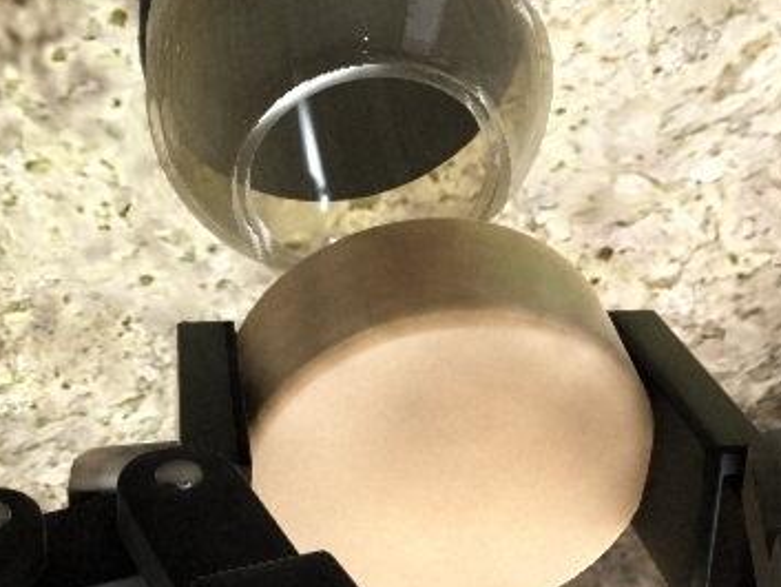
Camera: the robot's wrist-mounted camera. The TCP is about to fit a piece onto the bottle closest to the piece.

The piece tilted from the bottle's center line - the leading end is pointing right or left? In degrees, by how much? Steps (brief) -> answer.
Leading end at (415, 373)
20 mm back along its center line: (444, 480)
If it were straight, that would be at (442, 483)
The difference has a component of 2.6 px right
At about 8.58 px/mm, that's 2.6 / 8.58 = 0.3 mm
Its tail end leans asin(0.3 / 20) = 1° that way, so its leading end points left
Answer: left, 1°

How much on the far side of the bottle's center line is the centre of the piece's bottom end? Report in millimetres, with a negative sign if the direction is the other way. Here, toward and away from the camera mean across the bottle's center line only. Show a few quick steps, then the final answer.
Leading end at (415, 373), bottle at (371, 190)
Gap along the axis ≈ 31.8 mm
Pushed straight on, it lands at (382, 237)
Its miss has a component of 48.3 px to the far side
Scale that way ≈ 5.6 px/mm
Offset = 48.3 / 5.6 = 8.6 mm
Answer: +8.6

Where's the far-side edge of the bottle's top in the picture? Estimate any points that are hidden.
(398, 299)

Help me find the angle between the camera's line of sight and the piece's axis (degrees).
40°

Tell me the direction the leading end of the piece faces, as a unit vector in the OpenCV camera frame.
[-0.05, -0.55, 0.84]
